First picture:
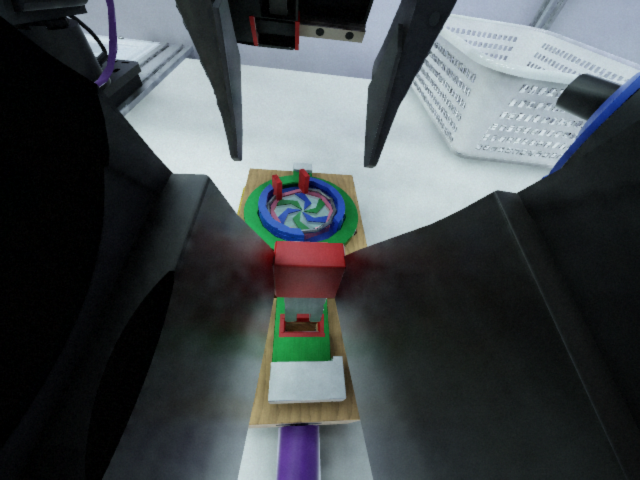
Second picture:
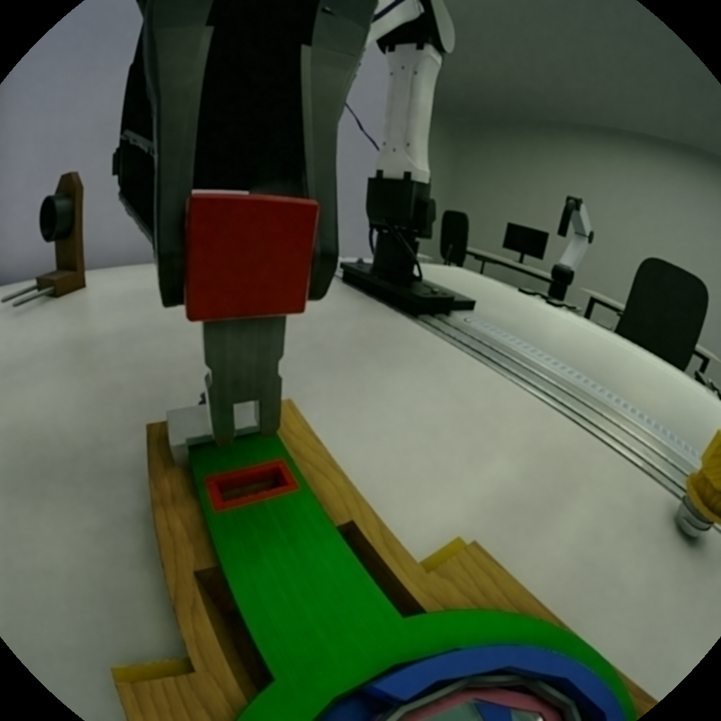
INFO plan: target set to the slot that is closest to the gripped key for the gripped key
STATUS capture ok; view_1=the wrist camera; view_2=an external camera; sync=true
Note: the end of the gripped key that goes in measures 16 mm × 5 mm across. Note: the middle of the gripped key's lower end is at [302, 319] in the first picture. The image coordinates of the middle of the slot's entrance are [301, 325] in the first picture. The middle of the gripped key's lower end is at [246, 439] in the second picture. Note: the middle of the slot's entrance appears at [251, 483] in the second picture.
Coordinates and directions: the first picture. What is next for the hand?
Move the gripped key 0.24 cm further from the camera. Then slide it straight in.
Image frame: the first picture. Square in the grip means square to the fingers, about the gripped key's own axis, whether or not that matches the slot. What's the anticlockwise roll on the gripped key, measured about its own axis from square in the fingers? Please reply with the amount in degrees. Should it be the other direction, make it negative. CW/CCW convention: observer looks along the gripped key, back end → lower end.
1
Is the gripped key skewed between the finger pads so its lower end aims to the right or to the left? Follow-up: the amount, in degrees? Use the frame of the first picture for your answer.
0°
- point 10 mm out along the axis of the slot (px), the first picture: [303, 317]
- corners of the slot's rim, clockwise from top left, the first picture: [285, 318], [318, 318], [319, 331], [284, 331]
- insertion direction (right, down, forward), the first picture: [-0.11, 0.63, 0.77]
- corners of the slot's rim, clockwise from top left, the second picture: [215, 482], [277, 467], [286, 484], [222, 501]
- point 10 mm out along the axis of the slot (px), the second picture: [248, 457]
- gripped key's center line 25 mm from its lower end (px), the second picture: [242, 341]
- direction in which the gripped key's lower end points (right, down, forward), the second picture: [-0.17, 0.88, 0.44]
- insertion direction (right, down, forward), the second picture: [-0.15, 0.88, 0.44]
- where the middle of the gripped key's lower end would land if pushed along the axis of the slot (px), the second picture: [249, 477]
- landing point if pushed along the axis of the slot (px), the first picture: [301, 329]
